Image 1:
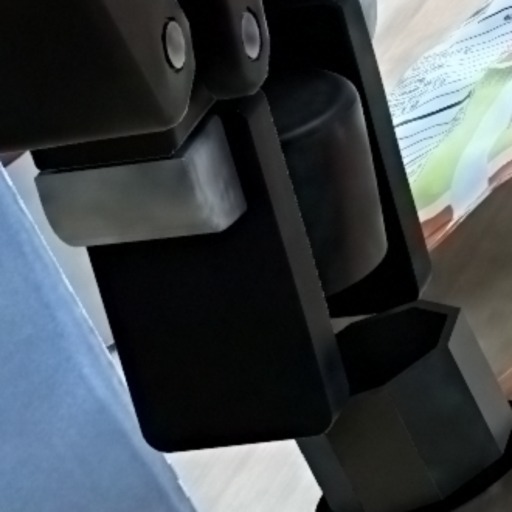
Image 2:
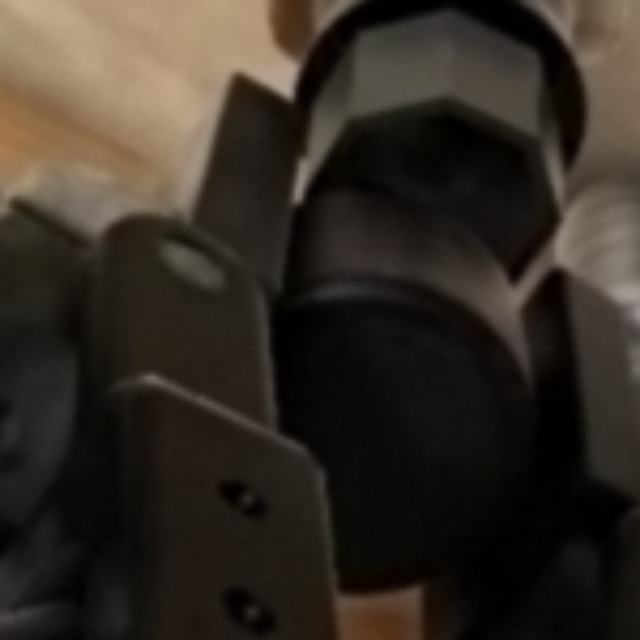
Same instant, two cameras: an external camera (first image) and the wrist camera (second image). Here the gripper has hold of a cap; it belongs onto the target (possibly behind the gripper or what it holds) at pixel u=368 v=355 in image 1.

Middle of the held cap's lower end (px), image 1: [265, 269]
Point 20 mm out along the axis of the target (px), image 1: [287, 198]
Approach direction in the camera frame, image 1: [0.43, 0.83, 0.35]
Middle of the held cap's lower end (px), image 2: [359, 342]
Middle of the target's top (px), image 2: [433, 207]
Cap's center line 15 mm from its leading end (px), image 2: [358, 428]
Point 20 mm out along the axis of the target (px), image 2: [428, 356]
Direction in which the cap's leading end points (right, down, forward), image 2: [0.01, -0.47, 0.88]
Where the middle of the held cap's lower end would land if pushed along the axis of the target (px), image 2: [366, 254]
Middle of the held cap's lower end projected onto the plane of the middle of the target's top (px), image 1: [314, 363]

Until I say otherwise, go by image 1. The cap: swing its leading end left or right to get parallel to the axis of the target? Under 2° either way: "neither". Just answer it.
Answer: Right

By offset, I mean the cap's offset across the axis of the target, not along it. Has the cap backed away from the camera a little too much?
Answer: Yes

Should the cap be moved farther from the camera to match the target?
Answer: No

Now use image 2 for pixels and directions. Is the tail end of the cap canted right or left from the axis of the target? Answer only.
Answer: Right

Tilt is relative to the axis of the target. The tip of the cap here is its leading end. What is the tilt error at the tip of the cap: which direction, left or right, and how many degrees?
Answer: Left, 2°
